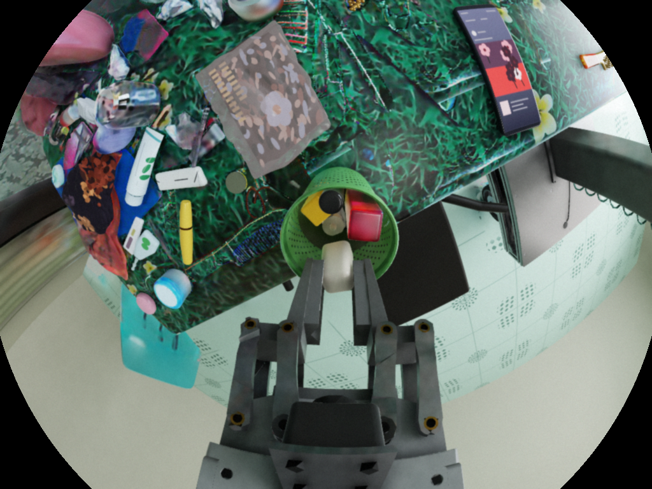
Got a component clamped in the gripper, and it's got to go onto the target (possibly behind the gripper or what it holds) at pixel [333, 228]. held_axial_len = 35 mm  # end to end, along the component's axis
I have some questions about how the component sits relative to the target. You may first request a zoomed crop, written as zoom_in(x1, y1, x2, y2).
zoom_in(300, 200, 400, 300)
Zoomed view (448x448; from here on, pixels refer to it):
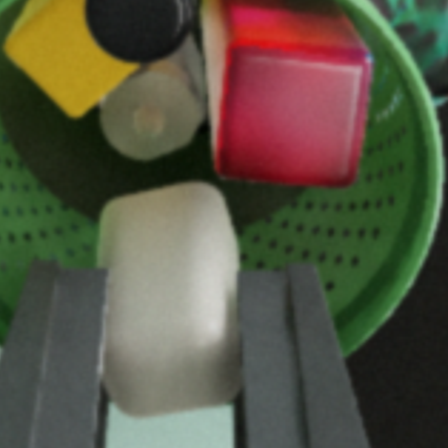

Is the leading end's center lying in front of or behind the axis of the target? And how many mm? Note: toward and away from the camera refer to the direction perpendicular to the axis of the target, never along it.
3.8 mm behind

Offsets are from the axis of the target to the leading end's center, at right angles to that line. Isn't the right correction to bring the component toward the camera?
Yes

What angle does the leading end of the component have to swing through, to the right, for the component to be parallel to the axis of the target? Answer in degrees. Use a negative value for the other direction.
0.6

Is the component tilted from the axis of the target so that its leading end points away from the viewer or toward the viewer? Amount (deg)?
12.7° toward

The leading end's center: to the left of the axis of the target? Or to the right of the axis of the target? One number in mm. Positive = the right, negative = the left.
4.7

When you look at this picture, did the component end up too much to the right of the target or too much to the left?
right

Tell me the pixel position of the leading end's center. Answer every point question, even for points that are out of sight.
(170, 232)

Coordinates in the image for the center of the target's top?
(148, 127)

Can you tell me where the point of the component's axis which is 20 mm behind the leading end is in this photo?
(169, 315)

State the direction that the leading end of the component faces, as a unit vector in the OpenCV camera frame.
[0.04, -0.64, 0.77]

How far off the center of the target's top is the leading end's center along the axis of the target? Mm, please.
37.0 mm

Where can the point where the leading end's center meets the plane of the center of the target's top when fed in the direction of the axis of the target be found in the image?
(171, 145)

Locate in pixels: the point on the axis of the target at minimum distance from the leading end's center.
(143, 212)

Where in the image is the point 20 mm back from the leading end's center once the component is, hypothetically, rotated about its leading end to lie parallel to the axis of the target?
(169, 293)
